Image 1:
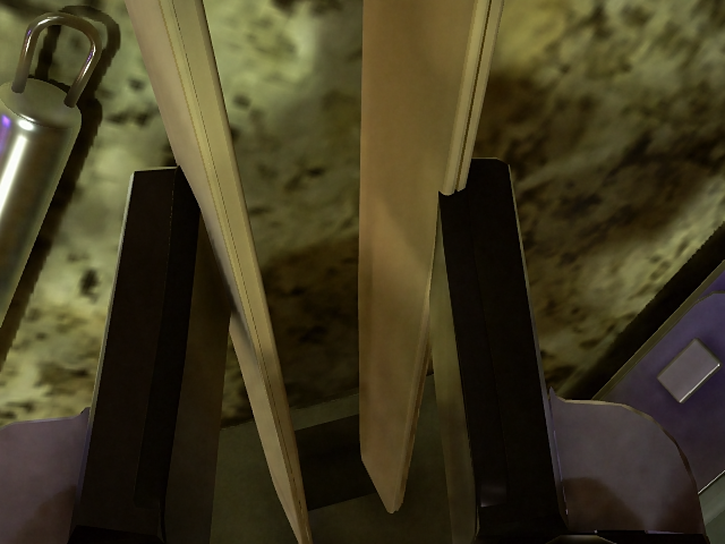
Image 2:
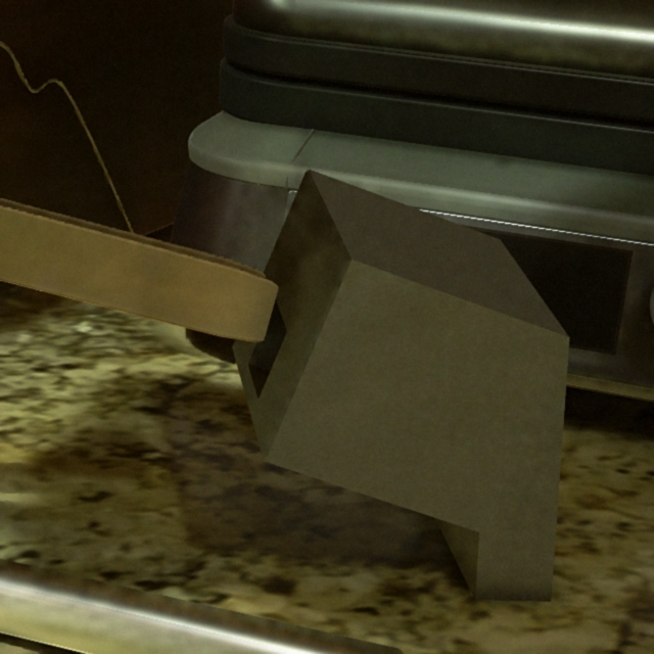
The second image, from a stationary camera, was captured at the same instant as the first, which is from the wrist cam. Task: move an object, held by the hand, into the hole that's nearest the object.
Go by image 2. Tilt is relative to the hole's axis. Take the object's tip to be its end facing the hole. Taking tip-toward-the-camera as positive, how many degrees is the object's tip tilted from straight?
2 degrees
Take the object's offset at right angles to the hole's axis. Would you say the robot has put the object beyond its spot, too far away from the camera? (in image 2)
No
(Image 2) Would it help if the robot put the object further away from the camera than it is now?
Yes
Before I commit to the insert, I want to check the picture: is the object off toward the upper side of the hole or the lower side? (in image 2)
It's off toward the upper side in the picture.
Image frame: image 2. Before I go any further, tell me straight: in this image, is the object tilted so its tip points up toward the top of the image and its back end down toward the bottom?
Yes
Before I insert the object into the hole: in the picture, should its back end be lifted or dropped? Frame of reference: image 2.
Lifted
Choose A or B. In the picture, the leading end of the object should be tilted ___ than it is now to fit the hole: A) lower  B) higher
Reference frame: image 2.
A
